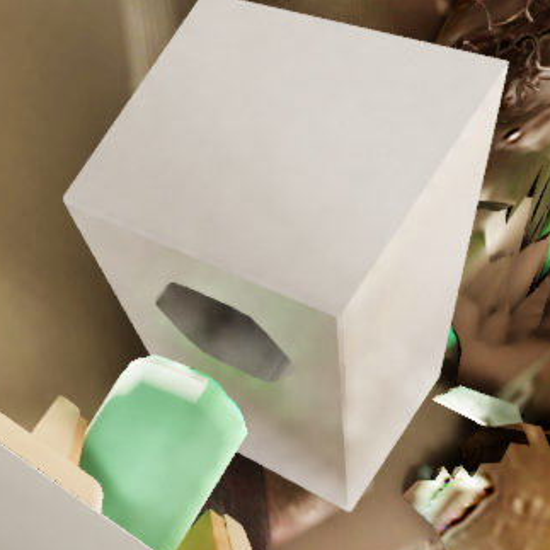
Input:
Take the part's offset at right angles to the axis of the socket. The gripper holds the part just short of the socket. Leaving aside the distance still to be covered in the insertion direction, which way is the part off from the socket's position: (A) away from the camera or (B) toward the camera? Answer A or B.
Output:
A
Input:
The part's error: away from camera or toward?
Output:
Away from the camera.
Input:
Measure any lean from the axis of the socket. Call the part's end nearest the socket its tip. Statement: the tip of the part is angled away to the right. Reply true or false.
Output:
false
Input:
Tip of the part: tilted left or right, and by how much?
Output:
Left by 2°
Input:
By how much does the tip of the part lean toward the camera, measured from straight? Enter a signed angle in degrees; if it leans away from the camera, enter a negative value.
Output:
-11°
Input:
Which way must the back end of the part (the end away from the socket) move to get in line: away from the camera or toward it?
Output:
Away from the camera
